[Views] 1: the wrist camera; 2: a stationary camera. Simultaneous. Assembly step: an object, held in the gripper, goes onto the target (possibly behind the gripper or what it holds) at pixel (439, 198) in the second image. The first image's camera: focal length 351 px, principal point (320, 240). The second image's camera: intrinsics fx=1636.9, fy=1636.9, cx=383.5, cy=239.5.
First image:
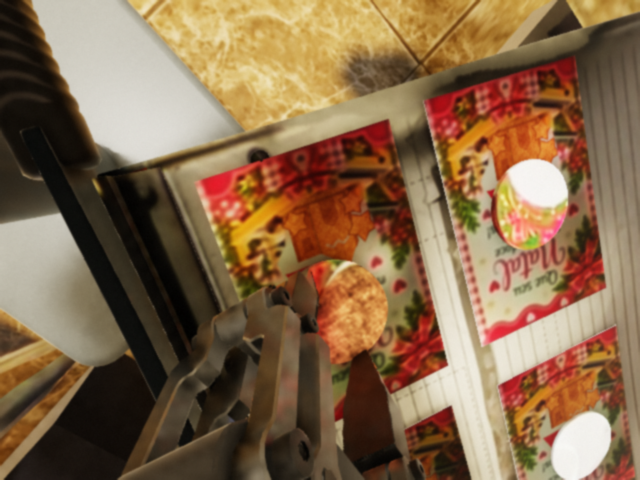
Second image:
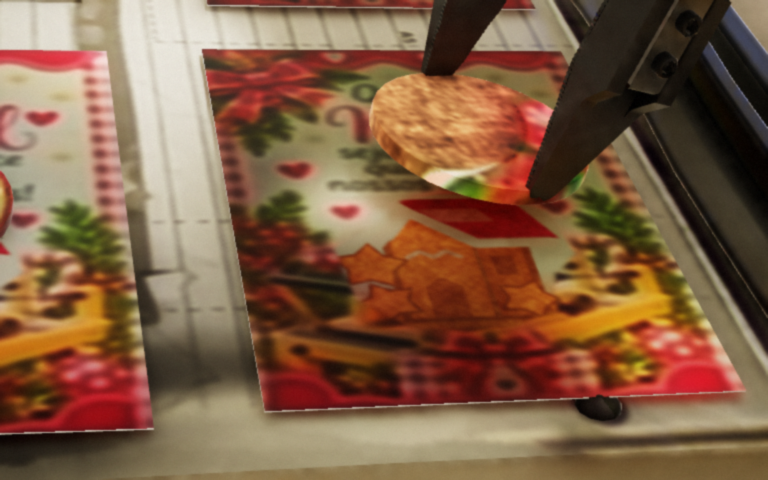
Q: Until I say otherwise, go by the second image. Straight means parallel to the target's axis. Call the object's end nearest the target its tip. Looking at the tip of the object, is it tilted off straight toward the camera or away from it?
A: Toward

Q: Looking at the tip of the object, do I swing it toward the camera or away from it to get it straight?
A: Away

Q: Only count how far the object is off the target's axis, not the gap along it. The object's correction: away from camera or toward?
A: Toward the camera.

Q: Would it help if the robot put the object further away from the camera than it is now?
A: No

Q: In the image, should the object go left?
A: Yes

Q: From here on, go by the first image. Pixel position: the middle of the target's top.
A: (339, 287)

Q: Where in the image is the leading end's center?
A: (333, 311)

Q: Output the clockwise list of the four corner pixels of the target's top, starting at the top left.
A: (191, 178), (389, 118), (449, 368), (293, 443)

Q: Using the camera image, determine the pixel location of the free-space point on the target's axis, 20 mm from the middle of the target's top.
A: (352, 298)

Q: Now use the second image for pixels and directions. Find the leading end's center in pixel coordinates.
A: (477, 143)

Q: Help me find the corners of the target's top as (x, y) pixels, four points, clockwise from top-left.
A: (199, 44), (561, 50), (750, 396), (263, 410)

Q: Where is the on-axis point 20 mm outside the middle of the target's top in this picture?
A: (451, 125)

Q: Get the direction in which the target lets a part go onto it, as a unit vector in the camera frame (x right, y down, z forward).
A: [-0.11, 0.82, 0.56]

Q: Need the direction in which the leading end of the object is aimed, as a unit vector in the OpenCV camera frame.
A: [-0.24, 0.82, 0.52]

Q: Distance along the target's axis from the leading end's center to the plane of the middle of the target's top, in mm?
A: 11.4 mm

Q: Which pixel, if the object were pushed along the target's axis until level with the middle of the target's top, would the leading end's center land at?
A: (470, 184)

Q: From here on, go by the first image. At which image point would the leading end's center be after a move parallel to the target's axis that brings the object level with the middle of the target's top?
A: (327, 303)

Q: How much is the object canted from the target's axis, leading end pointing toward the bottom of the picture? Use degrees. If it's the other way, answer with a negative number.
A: -3

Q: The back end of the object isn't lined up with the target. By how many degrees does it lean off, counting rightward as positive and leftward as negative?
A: -7°

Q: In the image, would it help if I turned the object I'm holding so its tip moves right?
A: No
